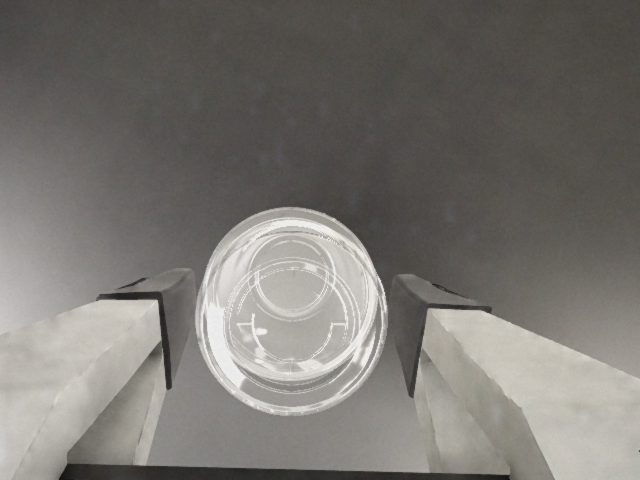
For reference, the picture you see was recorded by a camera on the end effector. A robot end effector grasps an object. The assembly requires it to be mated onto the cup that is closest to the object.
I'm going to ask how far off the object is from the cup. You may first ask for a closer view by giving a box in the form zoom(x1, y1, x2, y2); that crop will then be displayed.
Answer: zoom(90, 130, 440, 480)
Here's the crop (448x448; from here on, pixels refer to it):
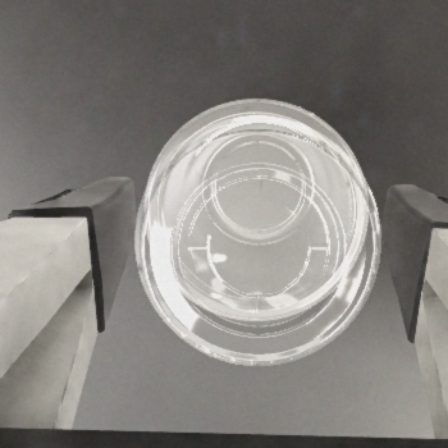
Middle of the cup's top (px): (256, 212)
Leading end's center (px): (258, 241)
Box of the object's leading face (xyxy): [135, 116, 380, 364]
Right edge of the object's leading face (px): (384, 240)
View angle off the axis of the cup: 9°
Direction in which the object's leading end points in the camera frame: [-0.03, -0.07, 1.00]
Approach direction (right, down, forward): [-0.03, -0.08, 1.00]
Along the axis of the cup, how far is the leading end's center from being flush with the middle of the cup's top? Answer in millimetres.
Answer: Hard to tell from nearly end-on: about 0 to 16 mm. A look from the side would settle it.
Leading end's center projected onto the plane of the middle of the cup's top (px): (258, 238)
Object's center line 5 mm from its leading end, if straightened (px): (258, 246)
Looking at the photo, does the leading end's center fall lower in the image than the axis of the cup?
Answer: Yes
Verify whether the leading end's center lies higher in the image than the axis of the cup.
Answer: No
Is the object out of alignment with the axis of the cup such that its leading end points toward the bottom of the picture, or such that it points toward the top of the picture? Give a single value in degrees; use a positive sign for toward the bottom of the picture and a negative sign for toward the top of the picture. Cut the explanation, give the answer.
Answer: 1
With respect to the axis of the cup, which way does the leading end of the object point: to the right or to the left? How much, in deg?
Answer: 0°
